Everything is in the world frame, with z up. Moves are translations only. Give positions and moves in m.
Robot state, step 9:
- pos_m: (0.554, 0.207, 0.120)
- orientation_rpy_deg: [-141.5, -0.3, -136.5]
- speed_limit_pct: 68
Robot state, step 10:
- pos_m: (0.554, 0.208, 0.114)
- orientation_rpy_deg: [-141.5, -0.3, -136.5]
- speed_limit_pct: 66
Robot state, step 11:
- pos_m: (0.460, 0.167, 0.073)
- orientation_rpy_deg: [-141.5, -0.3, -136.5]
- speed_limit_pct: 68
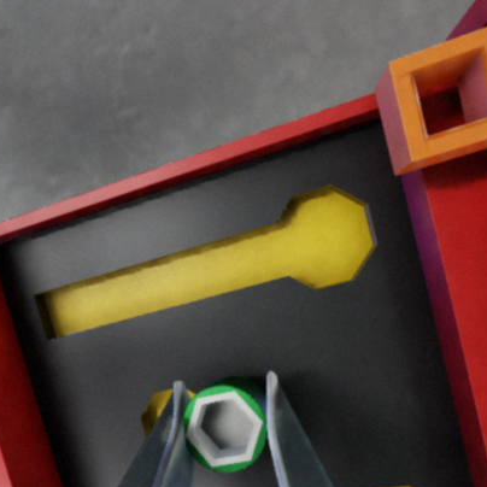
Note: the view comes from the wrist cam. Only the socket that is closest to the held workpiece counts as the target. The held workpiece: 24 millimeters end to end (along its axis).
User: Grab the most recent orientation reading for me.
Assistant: [-141.5, -0.3, -136.5]
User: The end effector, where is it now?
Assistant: (0.460, 0.167, 0.073)
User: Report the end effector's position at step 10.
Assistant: (0.554, 0.208, 0.114)
